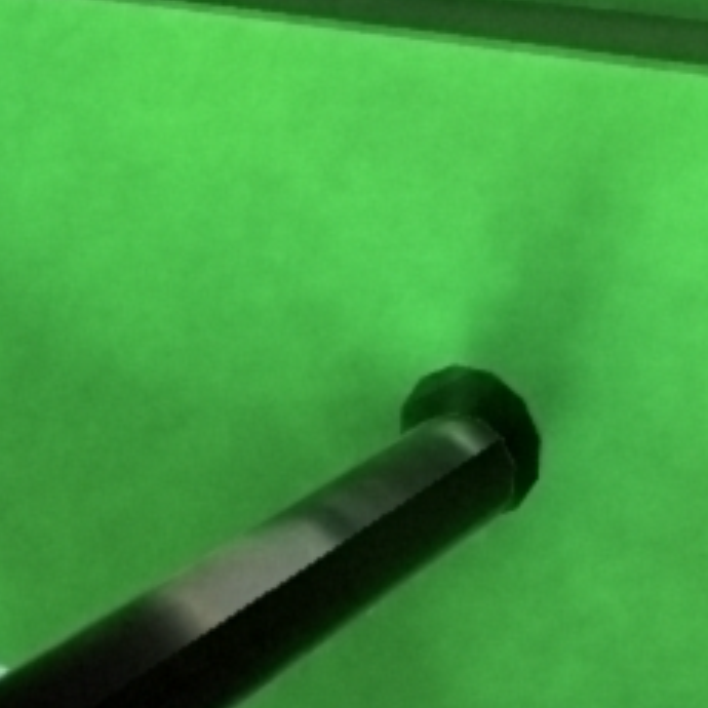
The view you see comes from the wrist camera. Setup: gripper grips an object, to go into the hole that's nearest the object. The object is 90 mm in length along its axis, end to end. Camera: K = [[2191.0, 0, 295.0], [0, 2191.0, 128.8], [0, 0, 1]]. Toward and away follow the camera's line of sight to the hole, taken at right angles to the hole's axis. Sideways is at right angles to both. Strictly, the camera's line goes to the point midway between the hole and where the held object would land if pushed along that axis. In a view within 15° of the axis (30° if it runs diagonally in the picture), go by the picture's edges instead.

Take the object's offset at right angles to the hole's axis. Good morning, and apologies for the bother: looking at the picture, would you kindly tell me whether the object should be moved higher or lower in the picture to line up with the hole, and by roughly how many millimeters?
Higher, by 1.6 mm

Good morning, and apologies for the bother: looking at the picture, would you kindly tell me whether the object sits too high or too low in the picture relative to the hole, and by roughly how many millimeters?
Too low, by 1.6 mm

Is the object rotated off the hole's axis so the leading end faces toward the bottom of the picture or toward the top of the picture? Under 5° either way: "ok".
ok

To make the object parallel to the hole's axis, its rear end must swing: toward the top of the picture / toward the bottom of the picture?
up

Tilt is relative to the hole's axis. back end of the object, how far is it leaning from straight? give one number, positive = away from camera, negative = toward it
-2°

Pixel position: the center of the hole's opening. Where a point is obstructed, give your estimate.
[468, 442]

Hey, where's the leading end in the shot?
[470, 463]

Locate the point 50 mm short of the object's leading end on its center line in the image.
[130, 688]

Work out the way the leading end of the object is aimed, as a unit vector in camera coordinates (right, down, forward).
[0.50, -0.16, 0.85]

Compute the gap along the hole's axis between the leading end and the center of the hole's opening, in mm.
1.2 mm

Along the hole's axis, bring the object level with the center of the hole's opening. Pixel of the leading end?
[477, 459]
